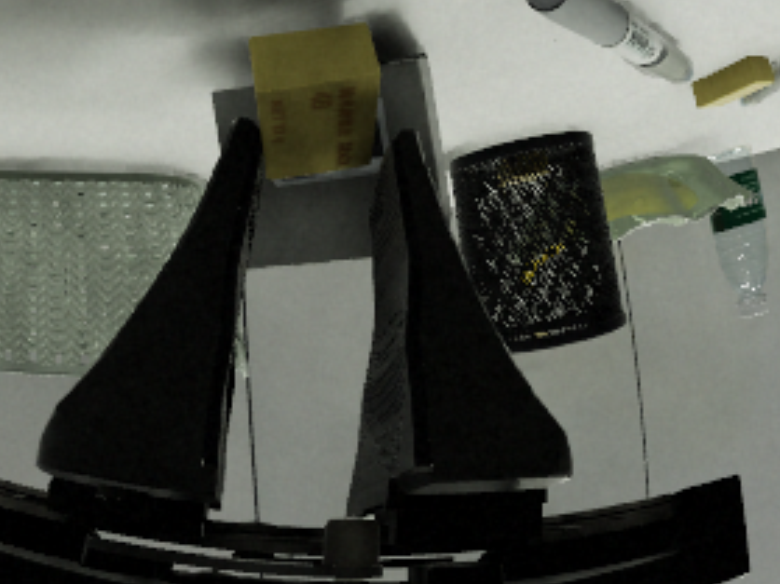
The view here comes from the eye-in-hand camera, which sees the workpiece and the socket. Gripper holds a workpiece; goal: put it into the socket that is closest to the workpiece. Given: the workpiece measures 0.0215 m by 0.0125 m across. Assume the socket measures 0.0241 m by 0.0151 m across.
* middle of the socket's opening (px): (327, 142)
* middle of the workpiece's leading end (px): (314, 149)
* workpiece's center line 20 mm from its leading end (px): (314, 95)
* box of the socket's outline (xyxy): [269, 100, 386, 181]
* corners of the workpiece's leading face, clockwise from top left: (259, 131), (359, 117), (372, 166), (267, 182)
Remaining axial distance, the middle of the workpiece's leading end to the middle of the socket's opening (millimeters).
Can't tell exactly from nearly end-on: roughly 4 to 21 mm. A side view would help.
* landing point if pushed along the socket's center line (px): (324, 143)
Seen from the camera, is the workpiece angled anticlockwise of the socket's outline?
Yes
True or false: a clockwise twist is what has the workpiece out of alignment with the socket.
False
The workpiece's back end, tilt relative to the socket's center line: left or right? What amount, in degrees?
9.4° right
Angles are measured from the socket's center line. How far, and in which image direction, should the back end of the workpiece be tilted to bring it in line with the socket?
9.4° to the left
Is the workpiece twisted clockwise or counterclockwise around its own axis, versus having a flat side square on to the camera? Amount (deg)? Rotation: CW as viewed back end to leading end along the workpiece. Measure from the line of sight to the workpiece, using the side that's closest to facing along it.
9.2° counterclockwise
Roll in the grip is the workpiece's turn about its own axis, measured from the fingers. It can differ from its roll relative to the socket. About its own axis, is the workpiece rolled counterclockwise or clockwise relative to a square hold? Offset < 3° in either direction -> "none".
counterclockwise
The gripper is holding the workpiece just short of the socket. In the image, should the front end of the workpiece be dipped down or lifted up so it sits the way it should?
up
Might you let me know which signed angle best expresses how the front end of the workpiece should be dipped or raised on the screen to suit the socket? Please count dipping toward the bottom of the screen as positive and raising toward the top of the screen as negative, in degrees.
-37.5°
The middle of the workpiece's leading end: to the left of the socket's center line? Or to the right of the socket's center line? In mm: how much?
0.6 mm left
